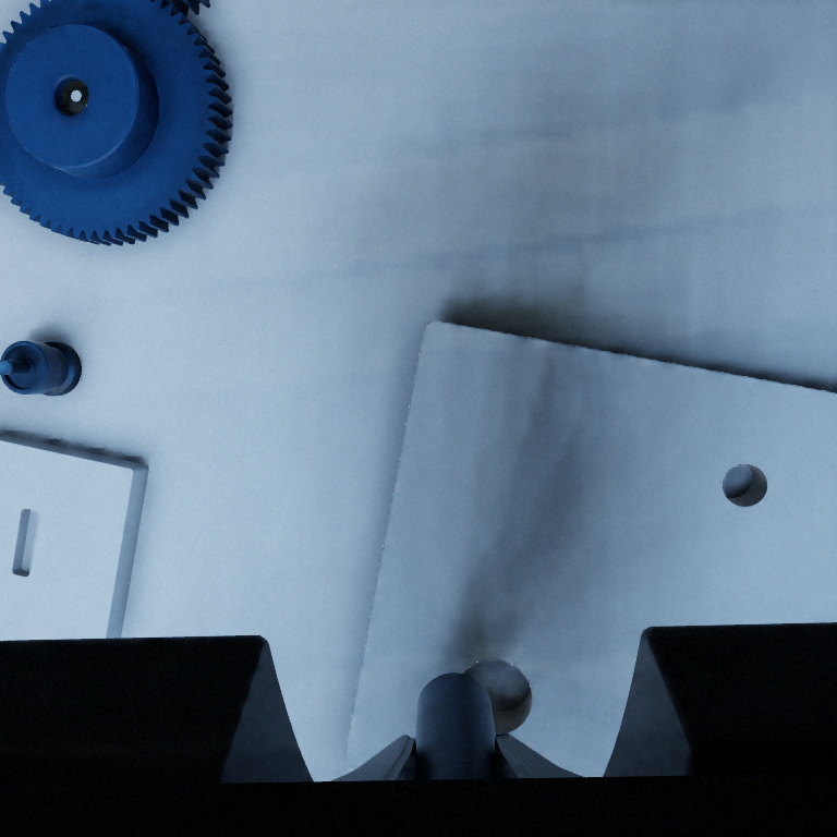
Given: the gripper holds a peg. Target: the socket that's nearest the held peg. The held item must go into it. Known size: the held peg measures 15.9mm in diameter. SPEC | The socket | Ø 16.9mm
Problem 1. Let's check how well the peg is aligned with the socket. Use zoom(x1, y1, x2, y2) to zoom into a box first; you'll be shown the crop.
zoom(350, 567, 620, 837)
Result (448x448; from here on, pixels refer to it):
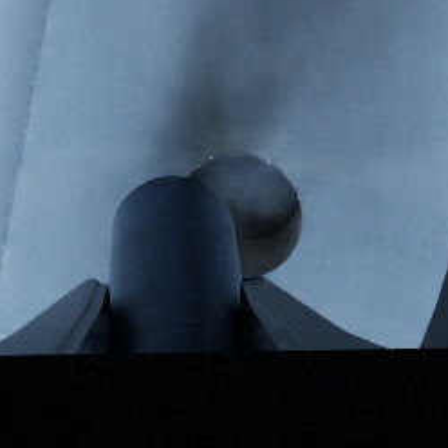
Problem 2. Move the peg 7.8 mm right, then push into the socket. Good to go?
Not yet. Swing the peg's back end 7° left, pivoting on its leading end. Then make that move, and guide it straight in.
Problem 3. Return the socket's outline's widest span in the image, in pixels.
128 px
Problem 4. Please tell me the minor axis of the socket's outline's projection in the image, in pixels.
120 px
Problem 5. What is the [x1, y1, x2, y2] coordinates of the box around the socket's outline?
[176, 154, 300, 277]
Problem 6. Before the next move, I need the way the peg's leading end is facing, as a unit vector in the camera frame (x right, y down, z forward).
[0.03, -0.05, 1.00]
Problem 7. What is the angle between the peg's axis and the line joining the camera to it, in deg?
22°
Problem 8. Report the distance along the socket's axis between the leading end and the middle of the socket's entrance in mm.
11.7 mm
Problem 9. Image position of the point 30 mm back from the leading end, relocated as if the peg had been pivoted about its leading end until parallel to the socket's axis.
(142, 338)
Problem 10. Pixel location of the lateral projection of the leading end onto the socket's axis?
(232, 248)
